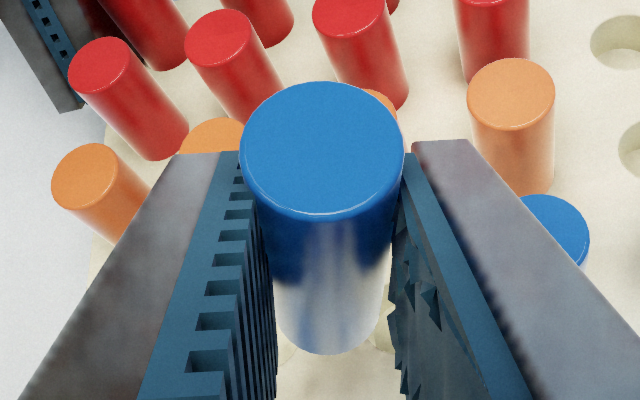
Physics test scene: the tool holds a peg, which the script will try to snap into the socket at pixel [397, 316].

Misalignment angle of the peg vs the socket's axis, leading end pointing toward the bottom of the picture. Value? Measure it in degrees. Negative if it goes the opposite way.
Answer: 1
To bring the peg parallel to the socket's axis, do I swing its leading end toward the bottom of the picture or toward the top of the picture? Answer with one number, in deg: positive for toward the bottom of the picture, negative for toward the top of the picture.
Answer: -1
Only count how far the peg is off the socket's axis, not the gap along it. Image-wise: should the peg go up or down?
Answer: Up
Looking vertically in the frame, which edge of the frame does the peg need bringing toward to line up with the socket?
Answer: The top edge
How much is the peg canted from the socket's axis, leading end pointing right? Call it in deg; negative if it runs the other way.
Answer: -14
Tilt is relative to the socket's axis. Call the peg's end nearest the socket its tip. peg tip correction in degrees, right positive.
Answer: 14
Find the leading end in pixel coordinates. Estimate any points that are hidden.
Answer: x=327, y=304
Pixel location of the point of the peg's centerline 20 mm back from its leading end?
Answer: x=324, y=242
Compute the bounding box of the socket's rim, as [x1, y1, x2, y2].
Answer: [361, 282, 434, 353]
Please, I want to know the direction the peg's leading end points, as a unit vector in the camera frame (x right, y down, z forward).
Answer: [0.02, 0.47, 0.88]
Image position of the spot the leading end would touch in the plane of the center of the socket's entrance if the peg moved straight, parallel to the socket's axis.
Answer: x=385, y=374
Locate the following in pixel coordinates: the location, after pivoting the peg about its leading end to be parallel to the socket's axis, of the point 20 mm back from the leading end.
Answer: x=280, y=248
